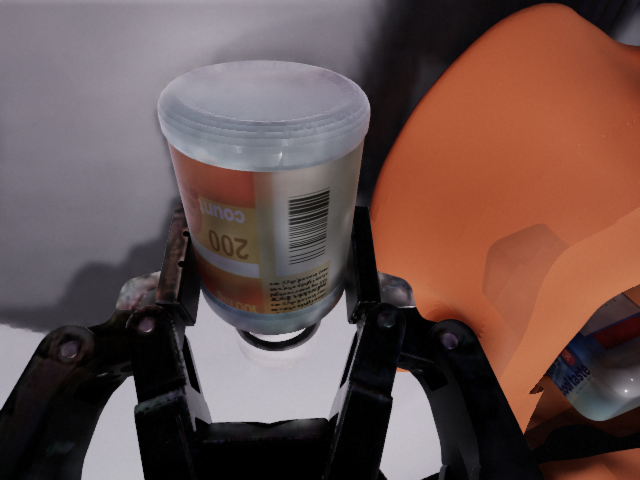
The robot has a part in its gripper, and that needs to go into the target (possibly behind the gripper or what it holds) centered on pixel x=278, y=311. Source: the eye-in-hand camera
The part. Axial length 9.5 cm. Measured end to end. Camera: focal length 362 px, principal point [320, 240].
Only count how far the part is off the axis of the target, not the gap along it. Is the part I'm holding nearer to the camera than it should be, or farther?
It's nearer than it should be.

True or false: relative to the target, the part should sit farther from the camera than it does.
True

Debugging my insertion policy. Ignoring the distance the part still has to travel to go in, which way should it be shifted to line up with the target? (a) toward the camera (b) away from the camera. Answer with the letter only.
b
